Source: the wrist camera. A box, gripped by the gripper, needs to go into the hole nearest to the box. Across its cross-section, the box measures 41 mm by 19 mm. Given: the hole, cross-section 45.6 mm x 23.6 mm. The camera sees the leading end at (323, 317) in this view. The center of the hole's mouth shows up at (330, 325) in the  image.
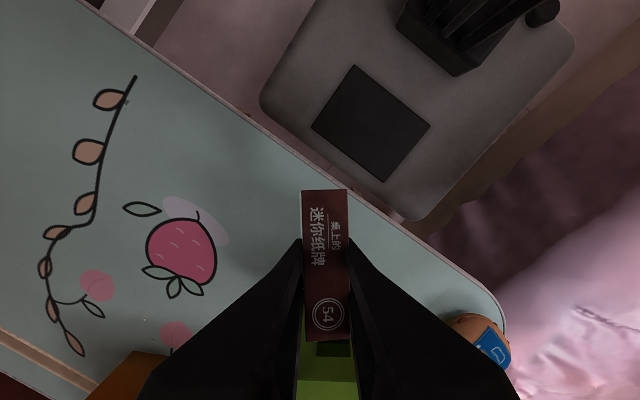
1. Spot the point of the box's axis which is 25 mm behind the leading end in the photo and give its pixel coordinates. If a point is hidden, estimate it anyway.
(321, 266)

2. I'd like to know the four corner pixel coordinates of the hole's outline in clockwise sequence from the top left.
(315, 301), (348, 302), (350, 357), (306, 356)

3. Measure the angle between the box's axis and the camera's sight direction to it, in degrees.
64°

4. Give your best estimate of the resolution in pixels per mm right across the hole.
1.6

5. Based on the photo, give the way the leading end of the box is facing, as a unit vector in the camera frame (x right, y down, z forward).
[0.03, 1.00, 0.01]

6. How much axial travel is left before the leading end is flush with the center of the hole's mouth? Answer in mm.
28.4 mm

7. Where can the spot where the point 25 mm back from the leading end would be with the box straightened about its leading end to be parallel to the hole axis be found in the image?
(321, 270)

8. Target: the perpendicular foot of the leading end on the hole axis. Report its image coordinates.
(328, 284)

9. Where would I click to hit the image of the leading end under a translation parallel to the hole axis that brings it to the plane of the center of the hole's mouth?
(325, 364)

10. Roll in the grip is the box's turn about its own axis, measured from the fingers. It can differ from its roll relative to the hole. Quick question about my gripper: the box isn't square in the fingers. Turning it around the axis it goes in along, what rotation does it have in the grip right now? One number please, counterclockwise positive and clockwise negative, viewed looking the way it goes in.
7°

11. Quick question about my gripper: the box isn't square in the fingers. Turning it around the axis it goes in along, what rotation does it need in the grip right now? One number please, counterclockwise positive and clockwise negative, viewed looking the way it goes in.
-7°

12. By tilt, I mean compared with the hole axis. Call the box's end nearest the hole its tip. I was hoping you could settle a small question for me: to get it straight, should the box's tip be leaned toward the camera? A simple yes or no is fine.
No

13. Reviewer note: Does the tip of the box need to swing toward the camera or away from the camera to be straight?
The tip needs to swing 14° away from the camera.

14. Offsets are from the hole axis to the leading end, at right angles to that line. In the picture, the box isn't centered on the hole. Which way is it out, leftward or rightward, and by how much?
Leftward, 3.6 mm

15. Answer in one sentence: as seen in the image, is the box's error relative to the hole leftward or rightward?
Its error is leftward.

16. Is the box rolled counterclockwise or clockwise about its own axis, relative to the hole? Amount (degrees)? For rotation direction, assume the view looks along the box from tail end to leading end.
counterclockwise, 11°

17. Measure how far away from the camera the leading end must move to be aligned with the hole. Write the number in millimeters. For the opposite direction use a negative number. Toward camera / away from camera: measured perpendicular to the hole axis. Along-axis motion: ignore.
27.2

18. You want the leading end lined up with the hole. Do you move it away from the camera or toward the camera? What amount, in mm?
away, 27.2 mm
